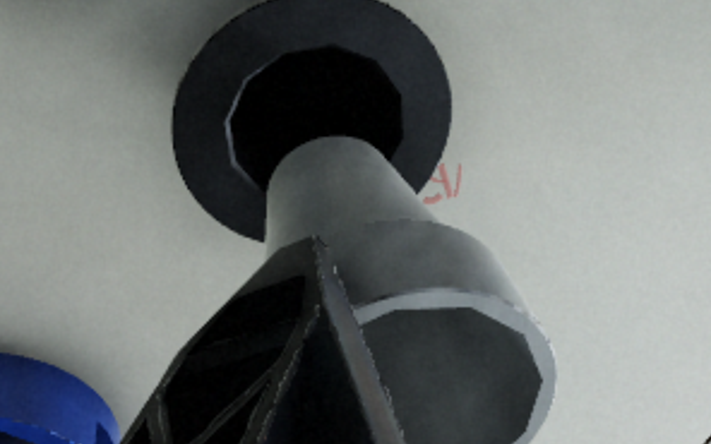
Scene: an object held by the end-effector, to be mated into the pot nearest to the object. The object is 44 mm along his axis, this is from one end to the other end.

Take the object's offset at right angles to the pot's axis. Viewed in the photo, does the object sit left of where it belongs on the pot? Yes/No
Yes
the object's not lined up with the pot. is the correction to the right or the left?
to the right
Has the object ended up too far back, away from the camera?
Yes
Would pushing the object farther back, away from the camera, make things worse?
Yes
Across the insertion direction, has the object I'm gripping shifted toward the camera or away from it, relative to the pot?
It has shifted away from the camera.
